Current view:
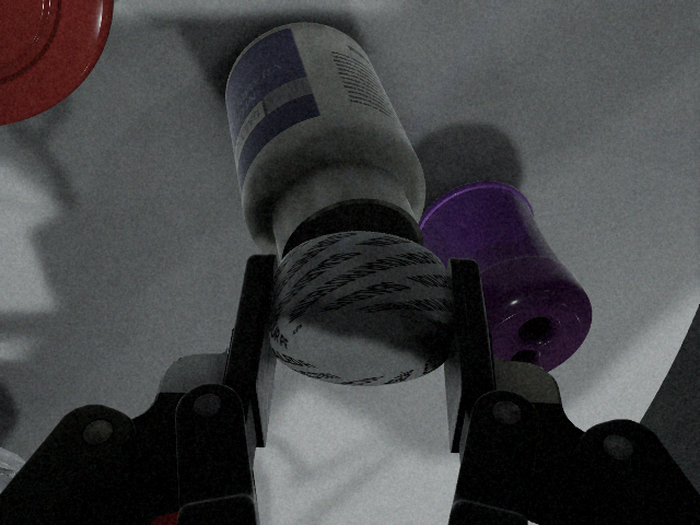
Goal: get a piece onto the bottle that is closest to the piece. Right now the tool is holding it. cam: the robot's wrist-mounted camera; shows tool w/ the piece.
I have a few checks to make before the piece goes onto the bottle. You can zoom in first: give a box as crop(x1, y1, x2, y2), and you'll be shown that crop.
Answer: crop(200, 120, 490, 410)
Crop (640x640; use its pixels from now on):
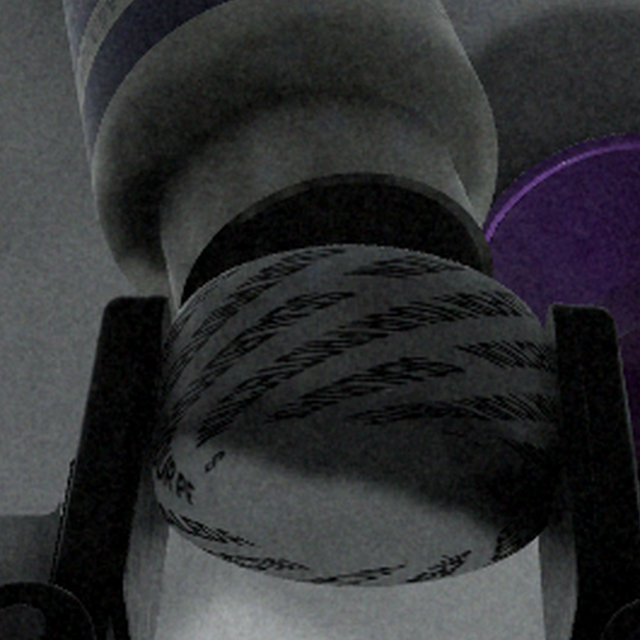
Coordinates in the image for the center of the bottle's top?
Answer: [338, 304]
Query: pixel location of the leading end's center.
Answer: [358, 357]
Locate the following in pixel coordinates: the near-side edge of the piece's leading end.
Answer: [308, 242]
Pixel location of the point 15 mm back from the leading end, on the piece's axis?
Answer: [353, 488]
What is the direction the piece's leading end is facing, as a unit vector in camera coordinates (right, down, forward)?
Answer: [0.04, -0.82, 0.57]
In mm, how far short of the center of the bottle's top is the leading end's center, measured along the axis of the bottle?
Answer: 8 mm
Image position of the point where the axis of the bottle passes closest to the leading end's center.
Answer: [355, 356]
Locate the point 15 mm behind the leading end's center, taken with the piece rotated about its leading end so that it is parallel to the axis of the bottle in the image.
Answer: [391, 462]
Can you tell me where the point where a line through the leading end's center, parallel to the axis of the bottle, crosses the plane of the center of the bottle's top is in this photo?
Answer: [341, 305]
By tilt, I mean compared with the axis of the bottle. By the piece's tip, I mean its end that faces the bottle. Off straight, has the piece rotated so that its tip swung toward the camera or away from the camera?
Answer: Toward the camera
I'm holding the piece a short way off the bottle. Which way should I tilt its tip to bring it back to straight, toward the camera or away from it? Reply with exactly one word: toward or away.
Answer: away
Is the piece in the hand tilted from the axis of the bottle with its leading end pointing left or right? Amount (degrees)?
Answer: Right, 16°
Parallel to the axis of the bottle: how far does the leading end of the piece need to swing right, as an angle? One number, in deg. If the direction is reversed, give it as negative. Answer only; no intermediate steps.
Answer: -16
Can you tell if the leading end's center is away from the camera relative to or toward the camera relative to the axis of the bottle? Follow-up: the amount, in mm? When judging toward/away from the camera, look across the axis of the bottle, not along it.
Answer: 0 mm
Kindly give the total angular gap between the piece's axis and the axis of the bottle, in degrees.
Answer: 20°
